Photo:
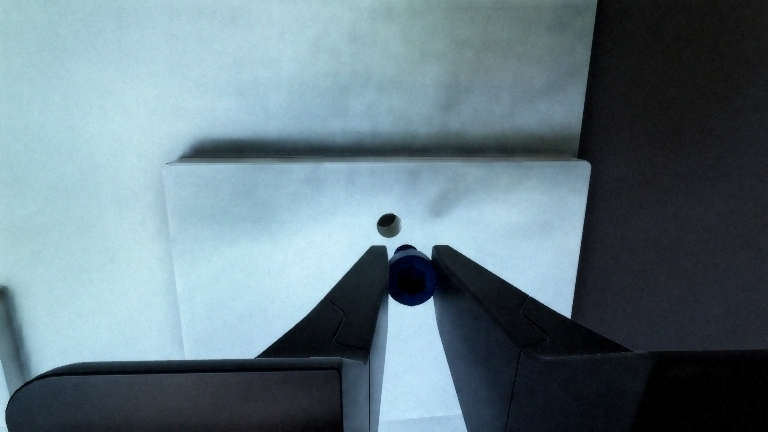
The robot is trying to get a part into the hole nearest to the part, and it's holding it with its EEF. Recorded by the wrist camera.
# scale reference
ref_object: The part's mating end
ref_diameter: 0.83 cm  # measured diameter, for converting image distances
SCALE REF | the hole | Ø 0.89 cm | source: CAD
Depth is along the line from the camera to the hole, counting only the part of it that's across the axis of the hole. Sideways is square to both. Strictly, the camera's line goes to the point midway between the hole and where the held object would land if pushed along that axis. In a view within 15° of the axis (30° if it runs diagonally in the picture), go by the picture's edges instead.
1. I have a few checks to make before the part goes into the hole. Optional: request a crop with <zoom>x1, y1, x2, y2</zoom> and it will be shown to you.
<zoom>370, 200, 500, 330</zoom>
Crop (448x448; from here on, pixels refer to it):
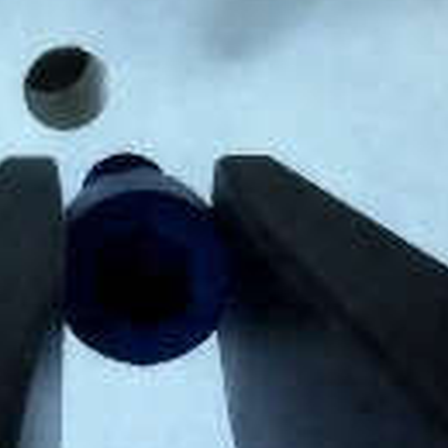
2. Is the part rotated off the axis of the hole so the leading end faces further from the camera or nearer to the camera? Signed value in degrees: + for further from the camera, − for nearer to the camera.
11
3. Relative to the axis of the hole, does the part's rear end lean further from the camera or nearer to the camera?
nearer
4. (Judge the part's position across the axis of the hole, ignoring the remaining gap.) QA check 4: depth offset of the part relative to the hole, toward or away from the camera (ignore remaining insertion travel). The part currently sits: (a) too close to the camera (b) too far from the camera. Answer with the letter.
b
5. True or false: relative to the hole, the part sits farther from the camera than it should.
True
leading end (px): [125, 196]
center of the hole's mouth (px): [67, 88]
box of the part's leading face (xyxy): [79, 151, 171, 241]
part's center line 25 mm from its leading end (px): [140, 267]
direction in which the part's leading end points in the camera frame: [0.01, -0.11, 0.99]
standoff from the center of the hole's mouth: 20.7 mm
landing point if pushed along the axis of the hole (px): [90, 128]
